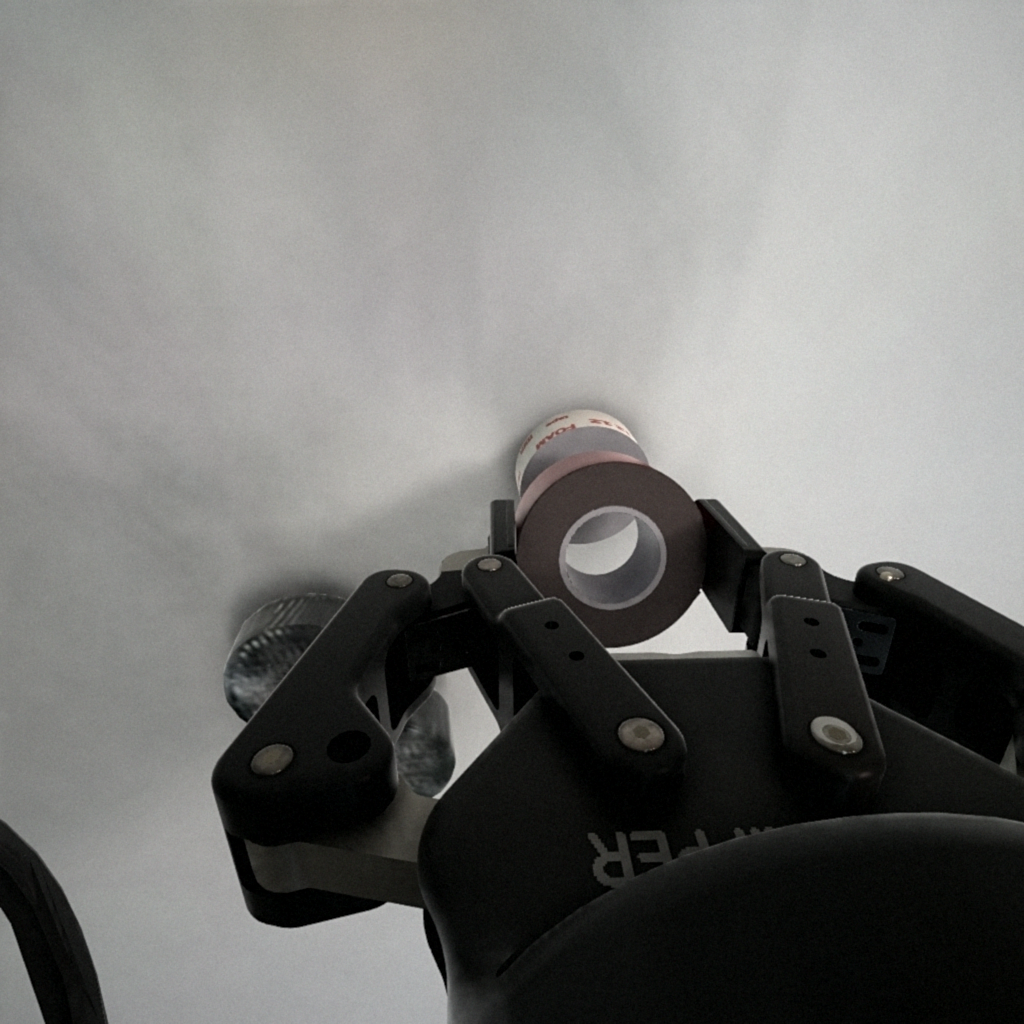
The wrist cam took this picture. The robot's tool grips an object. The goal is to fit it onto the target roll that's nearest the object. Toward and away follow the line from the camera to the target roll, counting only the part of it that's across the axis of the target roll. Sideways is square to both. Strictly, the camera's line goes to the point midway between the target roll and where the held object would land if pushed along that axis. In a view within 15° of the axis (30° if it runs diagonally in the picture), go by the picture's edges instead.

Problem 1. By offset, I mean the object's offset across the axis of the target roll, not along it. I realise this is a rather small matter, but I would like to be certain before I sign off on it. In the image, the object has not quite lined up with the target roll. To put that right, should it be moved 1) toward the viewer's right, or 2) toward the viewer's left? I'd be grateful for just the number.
1

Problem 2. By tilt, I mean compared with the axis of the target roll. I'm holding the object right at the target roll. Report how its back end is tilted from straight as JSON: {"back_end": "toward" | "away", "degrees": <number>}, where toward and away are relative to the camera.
{"back_end": "toward", "degrees": 18}

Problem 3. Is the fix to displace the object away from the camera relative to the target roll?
No
